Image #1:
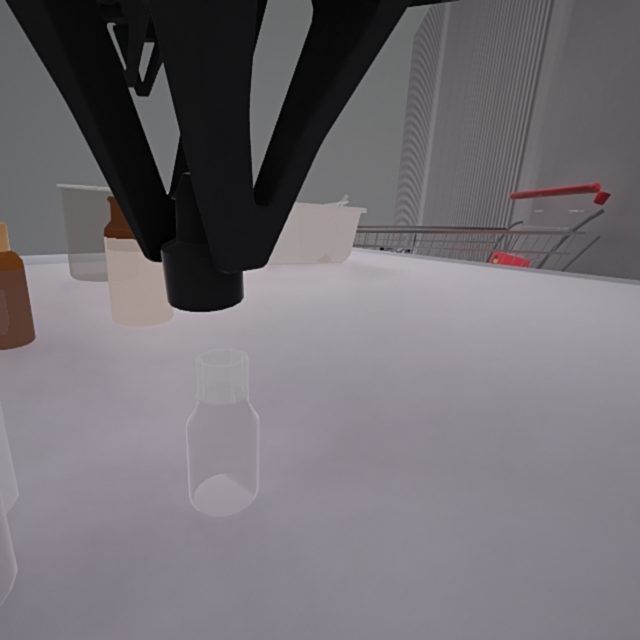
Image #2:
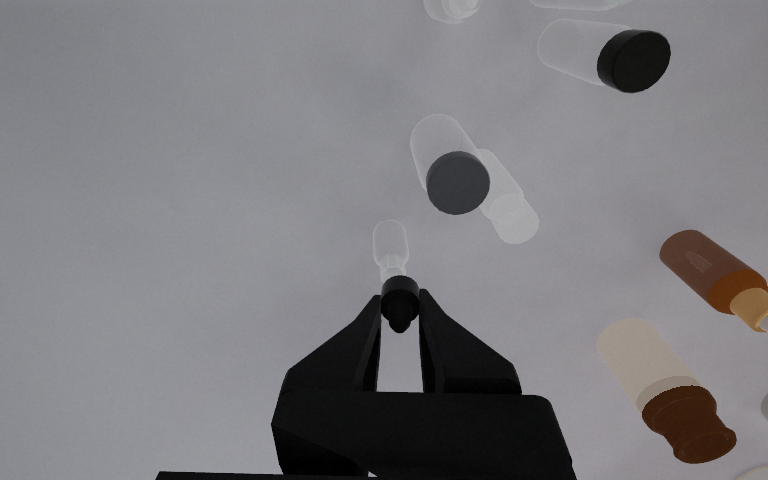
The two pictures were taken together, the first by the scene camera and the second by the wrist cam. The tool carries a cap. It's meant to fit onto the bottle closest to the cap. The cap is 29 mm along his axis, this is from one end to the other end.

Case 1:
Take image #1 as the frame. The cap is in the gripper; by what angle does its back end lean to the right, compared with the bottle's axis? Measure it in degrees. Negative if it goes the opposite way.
-3.5
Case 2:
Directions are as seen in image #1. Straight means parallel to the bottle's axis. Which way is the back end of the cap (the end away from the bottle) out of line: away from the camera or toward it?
Toward it
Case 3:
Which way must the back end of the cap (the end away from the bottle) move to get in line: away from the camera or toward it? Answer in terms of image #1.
Away from the camera
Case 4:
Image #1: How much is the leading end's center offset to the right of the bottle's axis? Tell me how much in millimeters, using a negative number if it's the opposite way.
-3.5
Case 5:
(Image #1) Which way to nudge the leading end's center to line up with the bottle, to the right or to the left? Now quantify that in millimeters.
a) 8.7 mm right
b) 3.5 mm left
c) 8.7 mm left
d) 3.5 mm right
d
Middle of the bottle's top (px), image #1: (222, 357)
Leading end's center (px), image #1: (206, 297)
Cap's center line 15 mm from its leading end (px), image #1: (201, 238)
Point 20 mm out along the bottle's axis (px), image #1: (221, 283)
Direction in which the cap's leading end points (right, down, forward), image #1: [-0.04, 0.90, 0.43]
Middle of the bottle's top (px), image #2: (393, 276)
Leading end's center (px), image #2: (400, 292)
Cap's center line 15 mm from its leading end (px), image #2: (400, 309)
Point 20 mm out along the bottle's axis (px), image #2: (395, 301)
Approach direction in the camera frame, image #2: [-0.03, -0.52, 0.85]
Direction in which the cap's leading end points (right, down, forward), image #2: [0.04, -0.39, 0.92]
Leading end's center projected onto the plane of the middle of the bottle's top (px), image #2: (398, 271)
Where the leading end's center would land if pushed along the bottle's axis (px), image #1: (208, 357)
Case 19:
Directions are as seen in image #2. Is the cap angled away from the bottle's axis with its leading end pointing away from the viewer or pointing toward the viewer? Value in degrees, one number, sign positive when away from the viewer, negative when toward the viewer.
9.1
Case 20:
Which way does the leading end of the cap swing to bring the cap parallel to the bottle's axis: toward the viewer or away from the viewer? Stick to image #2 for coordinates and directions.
Toward
